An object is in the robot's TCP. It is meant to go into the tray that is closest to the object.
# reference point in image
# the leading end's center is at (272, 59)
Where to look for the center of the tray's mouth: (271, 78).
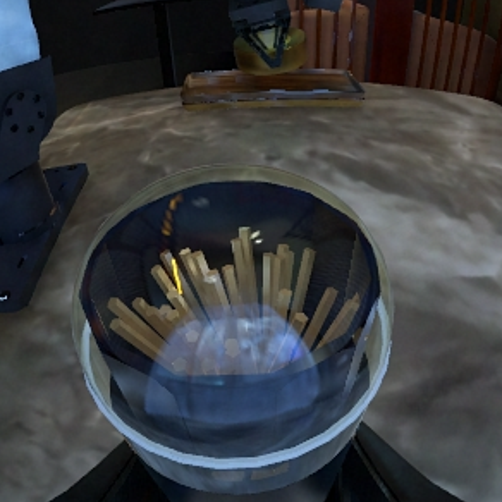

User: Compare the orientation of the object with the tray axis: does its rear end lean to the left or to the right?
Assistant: Left
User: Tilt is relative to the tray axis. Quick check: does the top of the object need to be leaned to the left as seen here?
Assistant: No.
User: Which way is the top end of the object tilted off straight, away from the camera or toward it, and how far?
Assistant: Toward the camera, 11 degrees
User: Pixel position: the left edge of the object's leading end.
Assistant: (237, 64)
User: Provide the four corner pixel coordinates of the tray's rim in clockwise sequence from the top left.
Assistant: (190, 73), (346, 70), (363, 91), (182, 95)
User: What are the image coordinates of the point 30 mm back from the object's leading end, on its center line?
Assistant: (269, 40)
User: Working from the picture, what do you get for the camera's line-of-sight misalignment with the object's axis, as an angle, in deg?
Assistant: 65°
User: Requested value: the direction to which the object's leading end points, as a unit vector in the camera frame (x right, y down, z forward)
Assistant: [0.17, 0.50, 0.85]
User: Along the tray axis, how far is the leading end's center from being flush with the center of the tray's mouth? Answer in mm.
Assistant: Unclear from this far: about 0 to 59 mm. A closer look would settle it.
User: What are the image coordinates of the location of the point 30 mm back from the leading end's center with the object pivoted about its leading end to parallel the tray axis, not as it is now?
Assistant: (272, 39)
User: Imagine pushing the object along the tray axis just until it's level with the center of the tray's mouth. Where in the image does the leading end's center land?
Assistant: (272, 78)
